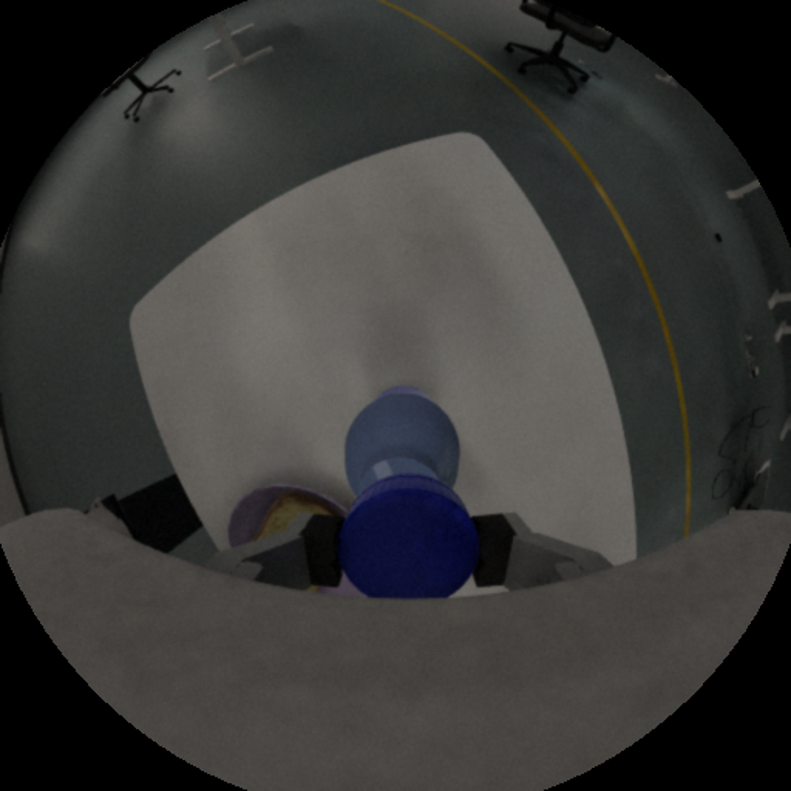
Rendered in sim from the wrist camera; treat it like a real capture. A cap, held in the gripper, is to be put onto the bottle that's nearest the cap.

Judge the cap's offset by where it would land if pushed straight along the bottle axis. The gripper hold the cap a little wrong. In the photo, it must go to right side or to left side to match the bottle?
Left side
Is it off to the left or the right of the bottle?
right
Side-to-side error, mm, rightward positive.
2.3 mm
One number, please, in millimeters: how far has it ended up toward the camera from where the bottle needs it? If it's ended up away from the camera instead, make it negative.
-1.9 mm
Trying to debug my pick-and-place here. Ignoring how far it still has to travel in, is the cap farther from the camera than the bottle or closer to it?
Farther
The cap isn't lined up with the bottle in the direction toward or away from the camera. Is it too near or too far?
Too far
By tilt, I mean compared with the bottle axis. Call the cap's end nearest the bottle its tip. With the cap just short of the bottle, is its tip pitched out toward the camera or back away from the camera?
Back away from the camera
